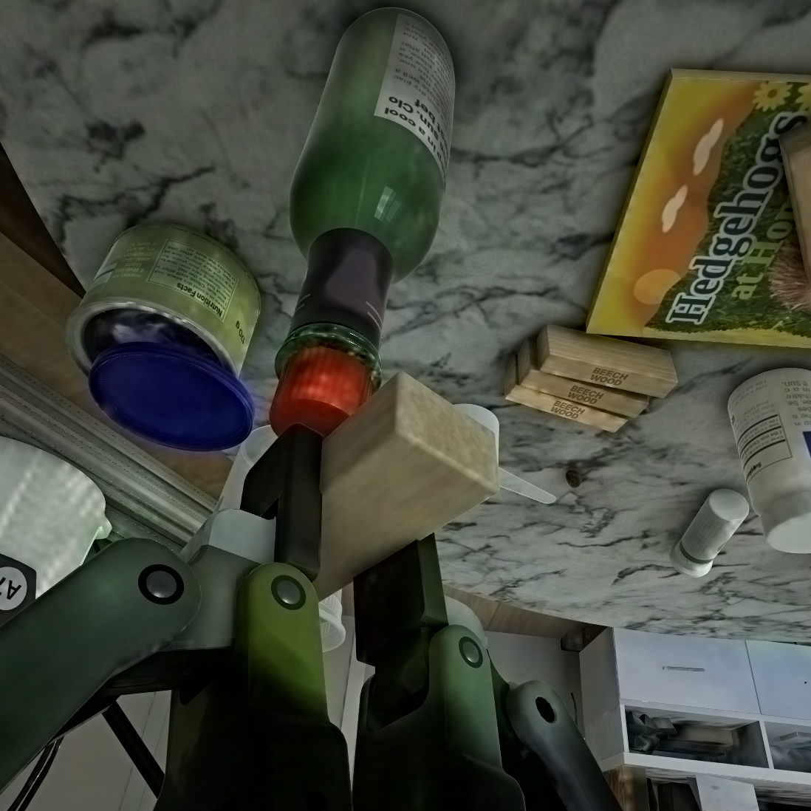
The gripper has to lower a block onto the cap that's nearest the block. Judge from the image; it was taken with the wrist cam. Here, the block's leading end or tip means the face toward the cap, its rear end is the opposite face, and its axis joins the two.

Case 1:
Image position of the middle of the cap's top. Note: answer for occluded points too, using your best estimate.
(315, 429)
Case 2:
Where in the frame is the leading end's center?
(337, 490)
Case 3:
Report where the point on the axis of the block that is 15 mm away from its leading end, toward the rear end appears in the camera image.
(330, 546)
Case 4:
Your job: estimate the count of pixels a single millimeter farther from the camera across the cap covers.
2.4
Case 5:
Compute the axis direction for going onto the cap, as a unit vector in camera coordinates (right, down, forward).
[0.10, -0.83, 0.55]
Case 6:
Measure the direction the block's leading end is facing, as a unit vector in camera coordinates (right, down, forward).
[0.03, -0.78, 0.63]
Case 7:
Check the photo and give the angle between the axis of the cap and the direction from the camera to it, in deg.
54 degrees
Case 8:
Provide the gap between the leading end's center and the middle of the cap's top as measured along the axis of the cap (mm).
16 mm
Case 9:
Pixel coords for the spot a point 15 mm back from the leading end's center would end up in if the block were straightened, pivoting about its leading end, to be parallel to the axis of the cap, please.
(327, 549)
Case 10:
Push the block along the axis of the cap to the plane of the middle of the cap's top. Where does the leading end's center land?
(347, 434)
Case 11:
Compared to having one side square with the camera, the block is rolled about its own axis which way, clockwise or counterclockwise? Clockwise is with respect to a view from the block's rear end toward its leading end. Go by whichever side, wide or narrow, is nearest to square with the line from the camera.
clockwise
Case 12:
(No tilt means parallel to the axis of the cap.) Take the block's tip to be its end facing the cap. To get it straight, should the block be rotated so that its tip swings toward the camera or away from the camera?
Toward the camera
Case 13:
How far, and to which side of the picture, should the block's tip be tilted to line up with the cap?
2° to the right
